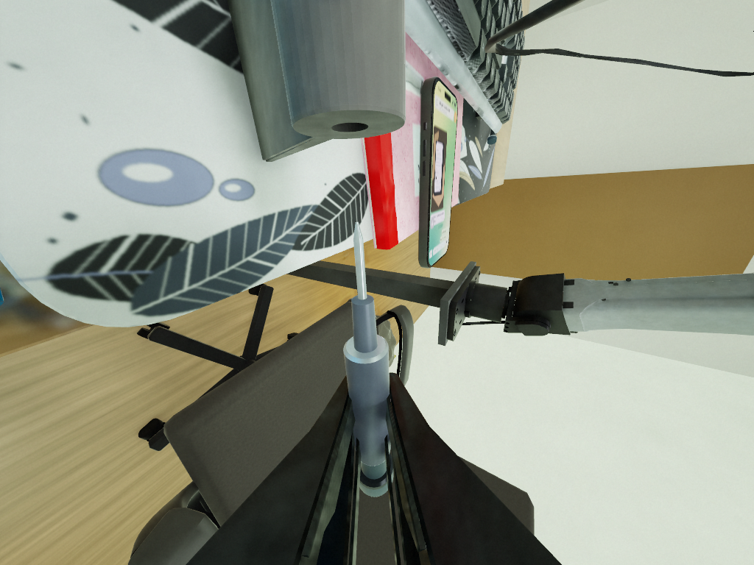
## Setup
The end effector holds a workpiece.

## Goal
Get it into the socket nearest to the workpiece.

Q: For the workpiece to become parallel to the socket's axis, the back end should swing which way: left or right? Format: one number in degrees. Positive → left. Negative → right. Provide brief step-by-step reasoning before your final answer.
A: Leading end at (357, 222)
50 mm back along its center line: (368, 378)
If it were straight, that would be at (371, 382)
The difference has a component of 2.6 px left
At about 3.11 px/mm, that's 2.6 / 3.11 = 0.8 mm
Its back end leans asin(0.8 / 50) = 1° that way, so its leading end points right
Final answer: -1
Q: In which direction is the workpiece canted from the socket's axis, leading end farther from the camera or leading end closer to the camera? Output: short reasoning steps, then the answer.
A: If it were straight, the workpiece would be seen about 97° from end-on
It's seen about 99° from end-on
Its back end leans 99 - 97 = 2° farther from the camera, so its leading end points closer to the camera
Final answer: Closer
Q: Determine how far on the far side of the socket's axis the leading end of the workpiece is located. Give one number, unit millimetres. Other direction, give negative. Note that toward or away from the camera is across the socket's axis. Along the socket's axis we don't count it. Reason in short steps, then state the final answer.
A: Leading end at (357, 222), socket at (349, 127)
Gap along the axis ≈ 19.1 mm
Pushed straight in, it lands at (348, 125)
Its miss has a component of 2.1 px closer to the camera
Scale that way ≈ 1.25 px/mm
Offset = 2.1 / 1.25 = 1.7 mm
Final answer: -1.7
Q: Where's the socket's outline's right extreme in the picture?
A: (368, 126)
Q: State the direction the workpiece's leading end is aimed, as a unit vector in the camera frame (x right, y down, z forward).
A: [-0.04, -0.91, -0.41]
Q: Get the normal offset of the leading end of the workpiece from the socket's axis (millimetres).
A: 1.7 mm
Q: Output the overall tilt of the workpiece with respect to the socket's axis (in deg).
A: 2 degrees
